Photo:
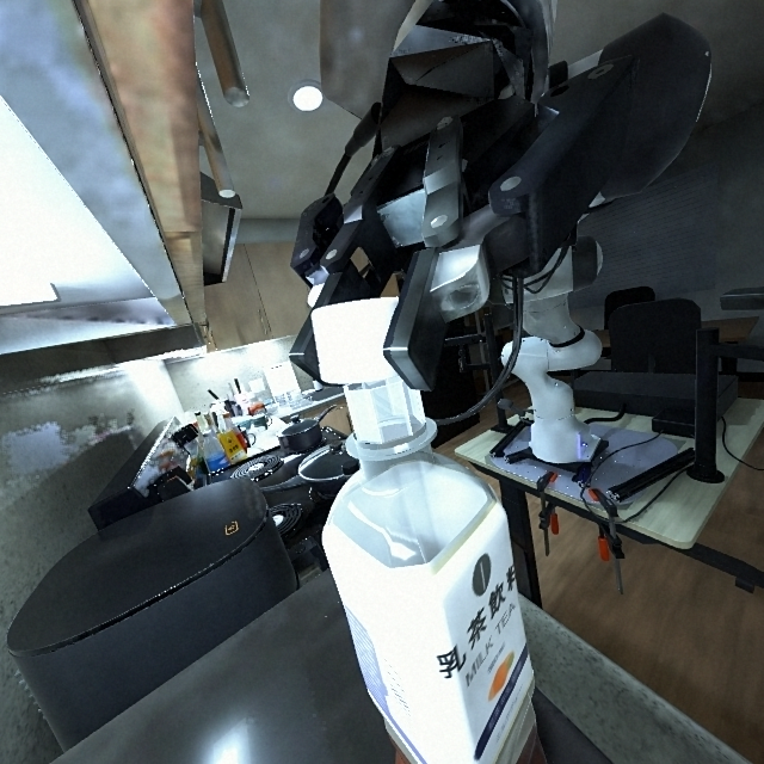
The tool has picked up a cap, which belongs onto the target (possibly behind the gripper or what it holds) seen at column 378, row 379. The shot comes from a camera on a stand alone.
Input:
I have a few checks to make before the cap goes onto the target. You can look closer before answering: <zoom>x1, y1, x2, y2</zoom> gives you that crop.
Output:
<zoom>290, 270, 460, 440</zoom>
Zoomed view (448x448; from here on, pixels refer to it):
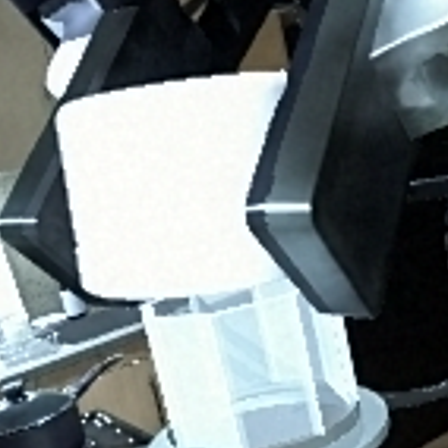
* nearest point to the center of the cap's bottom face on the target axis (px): (225, 258)
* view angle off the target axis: 79 degrees
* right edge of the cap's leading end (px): (337, 249)
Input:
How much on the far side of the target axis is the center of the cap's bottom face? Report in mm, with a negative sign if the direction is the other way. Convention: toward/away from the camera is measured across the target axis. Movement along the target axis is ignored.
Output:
-4.3
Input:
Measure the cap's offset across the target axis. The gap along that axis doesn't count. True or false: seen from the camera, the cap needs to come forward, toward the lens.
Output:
False
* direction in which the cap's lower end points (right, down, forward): [0.12, 0.97, 0.23]
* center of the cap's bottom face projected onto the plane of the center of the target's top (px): (220, 298)
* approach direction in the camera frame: [0.22, 0.95, 0.20]
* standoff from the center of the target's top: 4.2 mm
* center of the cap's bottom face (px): (212, 266)
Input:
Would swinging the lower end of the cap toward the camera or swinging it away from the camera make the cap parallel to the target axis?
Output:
toward
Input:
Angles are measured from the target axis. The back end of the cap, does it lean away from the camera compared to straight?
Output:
No
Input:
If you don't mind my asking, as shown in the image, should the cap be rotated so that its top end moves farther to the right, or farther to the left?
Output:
Its top end should move 6° farther to the left.
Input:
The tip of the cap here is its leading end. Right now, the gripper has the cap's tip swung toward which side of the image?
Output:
Left
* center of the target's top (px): (232, 288)
